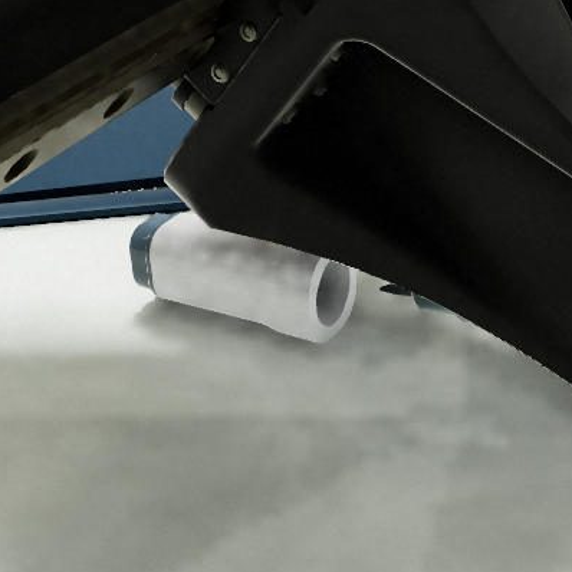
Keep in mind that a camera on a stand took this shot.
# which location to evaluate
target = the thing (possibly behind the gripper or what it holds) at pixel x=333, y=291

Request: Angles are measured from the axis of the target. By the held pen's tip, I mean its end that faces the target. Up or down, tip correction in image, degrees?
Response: Up 12°

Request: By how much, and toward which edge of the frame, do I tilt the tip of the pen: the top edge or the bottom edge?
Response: 12° toward the top edge

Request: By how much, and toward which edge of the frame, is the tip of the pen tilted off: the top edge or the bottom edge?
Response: 12° toward the bottom edge

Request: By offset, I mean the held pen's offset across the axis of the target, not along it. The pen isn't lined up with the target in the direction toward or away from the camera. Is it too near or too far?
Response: Too near

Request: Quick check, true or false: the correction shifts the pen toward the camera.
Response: False

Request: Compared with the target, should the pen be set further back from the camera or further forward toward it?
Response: Further back

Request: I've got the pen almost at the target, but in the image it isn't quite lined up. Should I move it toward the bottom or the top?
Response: bottom

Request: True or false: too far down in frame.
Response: False

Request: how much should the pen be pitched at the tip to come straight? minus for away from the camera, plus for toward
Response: +8°
